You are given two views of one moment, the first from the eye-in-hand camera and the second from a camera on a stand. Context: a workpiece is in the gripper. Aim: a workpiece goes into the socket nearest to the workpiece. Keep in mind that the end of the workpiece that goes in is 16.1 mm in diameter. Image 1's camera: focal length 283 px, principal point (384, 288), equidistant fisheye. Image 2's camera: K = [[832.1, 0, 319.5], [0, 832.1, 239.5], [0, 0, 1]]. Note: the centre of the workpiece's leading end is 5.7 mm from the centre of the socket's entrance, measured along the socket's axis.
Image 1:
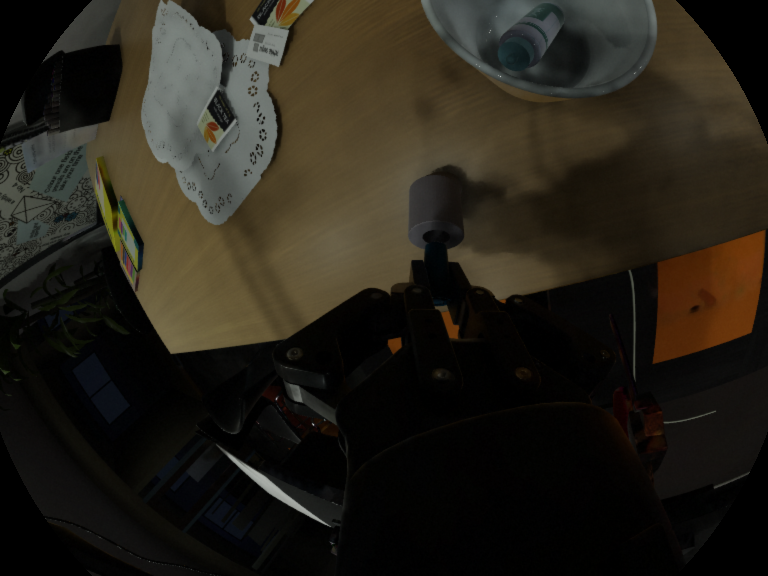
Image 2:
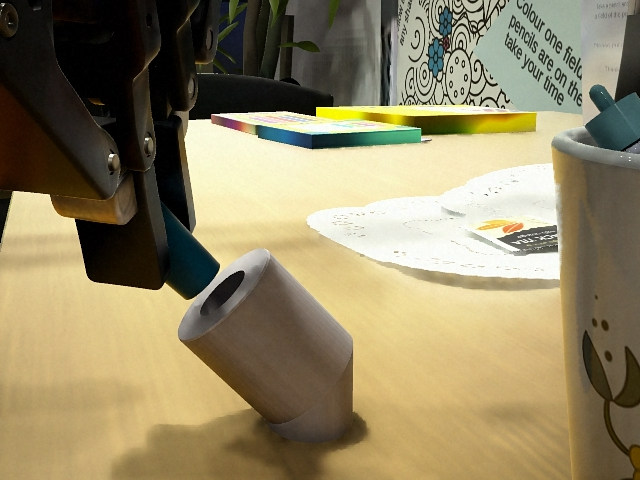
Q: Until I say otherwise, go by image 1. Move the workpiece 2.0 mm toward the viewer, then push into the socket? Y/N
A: Yes. It's already straight, so go ahead.
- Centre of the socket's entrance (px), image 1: (436, 237)
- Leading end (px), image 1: (435, 246)
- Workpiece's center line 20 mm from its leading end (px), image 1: (436, 277)
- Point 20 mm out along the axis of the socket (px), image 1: (436, 266)
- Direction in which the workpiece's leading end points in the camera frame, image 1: [0.07, -0.94, 0.34]
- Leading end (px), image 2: (203, 282)
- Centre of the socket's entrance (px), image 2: (222, 292)
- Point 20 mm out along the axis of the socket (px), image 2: (171, 243)
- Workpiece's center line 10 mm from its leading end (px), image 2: (177, 258)
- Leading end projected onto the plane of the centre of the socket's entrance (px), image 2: (217, 295)
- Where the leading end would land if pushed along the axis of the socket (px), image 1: (435, 238)
